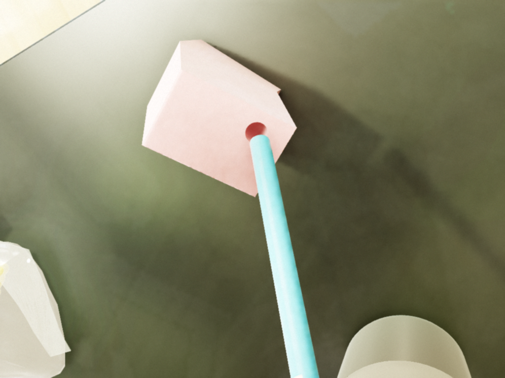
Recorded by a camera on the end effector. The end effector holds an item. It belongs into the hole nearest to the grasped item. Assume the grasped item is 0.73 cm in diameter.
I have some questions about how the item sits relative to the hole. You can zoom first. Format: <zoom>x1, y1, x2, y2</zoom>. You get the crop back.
<zoom>180, 80, 310, 210</zoom>
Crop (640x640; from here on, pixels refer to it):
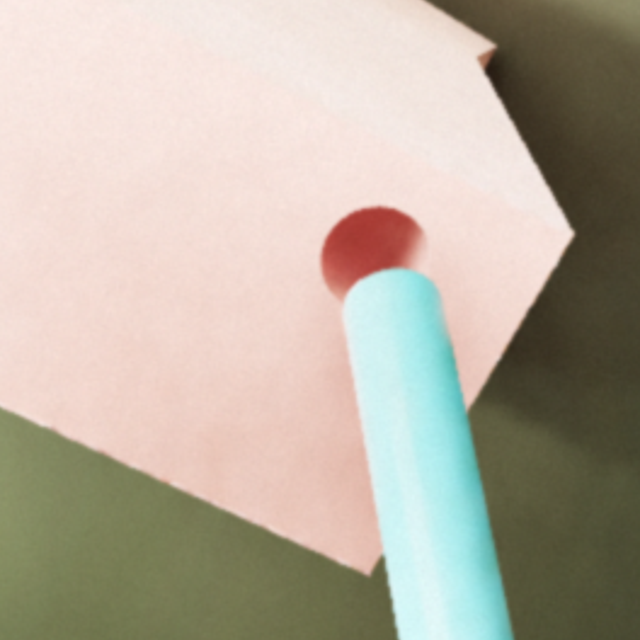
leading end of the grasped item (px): [390, 298]
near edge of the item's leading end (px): [376, 264]
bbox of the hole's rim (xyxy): [320, 206, 431, 311]
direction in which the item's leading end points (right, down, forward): [-0.13, -0.76, 0.64]
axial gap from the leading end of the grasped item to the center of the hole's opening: 0.0171 m
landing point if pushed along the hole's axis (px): [362, 221]
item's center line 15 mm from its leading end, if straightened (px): [418, 375]
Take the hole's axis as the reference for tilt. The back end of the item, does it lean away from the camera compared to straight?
Yes
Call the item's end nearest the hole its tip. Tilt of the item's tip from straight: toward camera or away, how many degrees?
Toward, 24°
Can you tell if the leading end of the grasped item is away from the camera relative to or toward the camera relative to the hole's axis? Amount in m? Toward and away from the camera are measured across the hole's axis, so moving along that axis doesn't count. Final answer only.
0.0033 m toward
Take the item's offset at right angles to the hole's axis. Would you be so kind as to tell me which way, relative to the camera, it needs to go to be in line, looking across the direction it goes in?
Away from the camera
